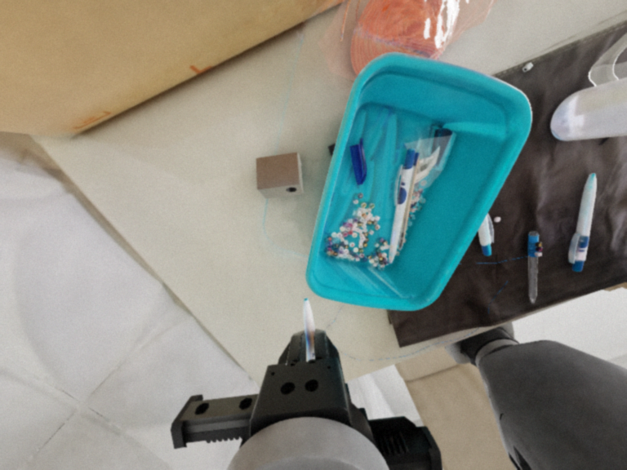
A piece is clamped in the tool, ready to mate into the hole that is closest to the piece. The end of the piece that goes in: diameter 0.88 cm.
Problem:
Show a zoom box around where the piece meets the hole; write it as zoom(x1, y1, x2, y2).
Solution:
zoom(190, 160, 420, 390)
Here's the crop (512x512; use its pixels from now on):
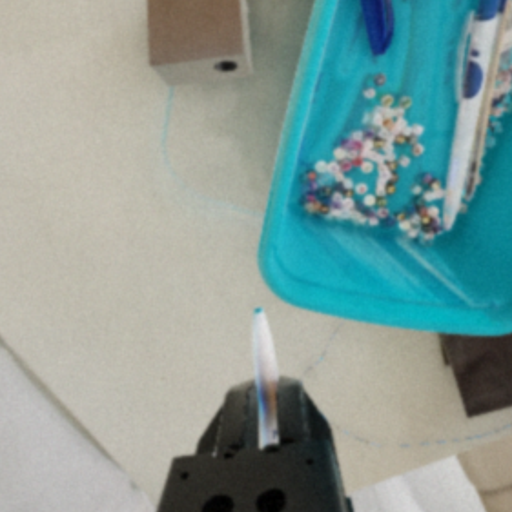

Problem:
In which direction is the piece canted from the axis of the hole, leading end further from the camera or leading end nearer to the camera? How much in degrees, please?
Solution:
nearer, 13.2°

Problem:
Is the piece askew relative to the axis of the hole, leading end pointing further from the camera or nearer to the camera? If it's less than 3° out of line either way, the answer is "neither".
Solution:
nearer

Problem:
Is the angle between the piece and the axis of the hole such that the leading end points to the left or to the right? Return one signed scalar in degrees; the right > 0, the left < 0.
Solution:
-2.4

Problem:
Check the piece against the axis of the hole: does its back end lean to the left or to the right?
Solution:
right

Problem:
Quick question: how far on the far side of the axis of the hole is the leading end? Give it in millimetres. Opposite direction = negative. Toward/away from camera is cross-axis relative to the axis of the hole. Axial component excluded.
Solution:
+6

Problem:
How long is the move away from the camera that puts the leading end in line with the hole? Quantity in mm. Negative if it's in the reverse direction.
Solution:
-6
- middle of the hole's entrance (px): (225, 66)
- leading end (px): (258, 307)
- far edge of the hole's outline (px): (226, 71)
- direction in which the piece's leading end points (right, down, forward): [-0.11, -0.99, -0.03]
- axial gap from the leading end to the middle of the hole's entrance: 100 mm
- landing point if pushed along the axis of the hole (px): (239, 72)
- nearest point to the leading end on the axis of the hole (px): (243, 311)
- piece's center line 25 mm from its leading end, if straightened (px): (263, 375)
